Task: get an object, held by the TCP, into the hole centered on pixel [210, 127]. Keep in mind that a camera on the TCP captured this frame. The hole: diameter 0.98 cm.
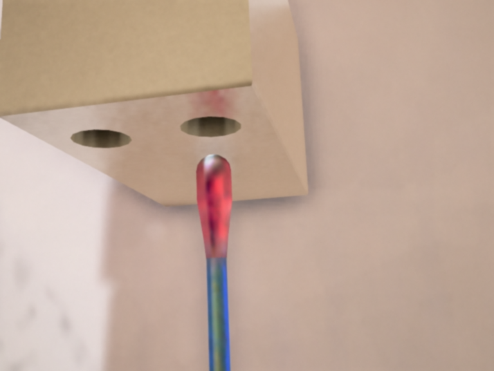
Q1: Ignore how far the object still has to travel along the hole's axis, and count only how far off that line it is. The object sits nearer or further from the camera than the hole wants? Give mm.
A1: Further, 8 mm.
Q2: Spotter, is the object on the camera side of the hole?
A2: No
